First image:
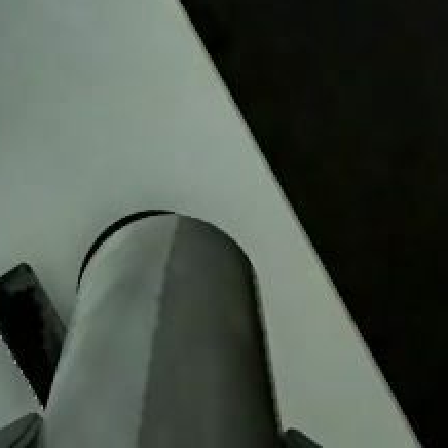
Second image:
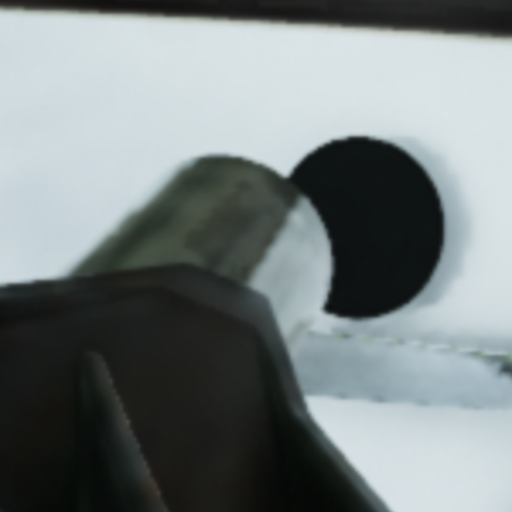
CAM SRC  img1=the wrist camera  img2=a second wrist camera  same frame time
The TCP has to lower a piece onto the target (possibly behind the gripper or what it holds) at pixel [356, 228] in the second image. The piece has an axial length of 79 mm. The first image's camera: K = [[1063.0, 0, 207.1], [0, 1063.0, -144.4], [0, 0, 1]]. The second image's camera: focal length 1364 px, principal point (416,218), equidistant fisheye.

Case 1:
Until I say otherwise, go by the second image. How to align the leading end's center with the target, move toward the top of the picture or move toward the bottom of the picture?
Up

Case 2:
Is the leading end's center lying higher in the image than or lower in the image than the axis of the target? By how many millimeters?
Lower, 3.7 mm

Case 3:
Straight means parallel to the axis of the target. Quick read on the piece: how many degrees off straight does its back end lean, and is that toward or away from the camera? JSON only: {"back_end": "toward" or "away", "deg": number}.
{"back_end": "toward", "deg": 8}

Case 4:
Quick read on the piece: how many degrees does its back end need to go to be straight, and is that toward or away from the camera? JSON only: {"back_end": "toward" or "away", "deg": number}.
{"back_end": "away", "deg": 8}

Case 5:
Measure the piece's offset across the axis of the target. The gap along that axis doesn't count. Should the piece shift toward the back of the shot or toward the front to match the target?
Toward the front

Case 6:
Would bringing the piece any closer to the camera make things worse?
No

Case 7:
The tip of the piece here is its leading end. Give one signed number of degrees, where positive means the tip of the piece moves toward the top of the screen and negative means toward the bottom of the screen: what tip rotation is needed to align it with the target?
-20

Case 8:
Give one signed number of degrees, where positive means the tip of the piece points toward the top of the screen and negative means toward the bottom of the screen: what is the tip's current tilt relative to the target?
20
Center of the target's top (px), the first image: (154,291)
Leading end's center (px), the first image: (169,307)
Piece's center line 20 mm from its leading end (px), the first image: (166,361)
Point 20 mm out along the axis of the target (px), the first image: (171,298)
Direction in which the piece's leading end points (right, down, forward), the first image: [-0.01, 0.01, 1.00]
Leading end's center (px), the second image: (228,256)
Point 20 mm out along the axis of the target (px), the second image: (310,229)
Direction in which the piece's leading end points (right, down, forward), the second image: [0.18, -0.34, 0.92]
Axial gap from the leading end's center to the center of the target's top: 43.7 mm
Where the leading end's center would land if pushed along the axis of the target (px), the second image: (341,249)
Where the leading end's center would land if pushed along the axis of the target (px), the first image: (132,291)
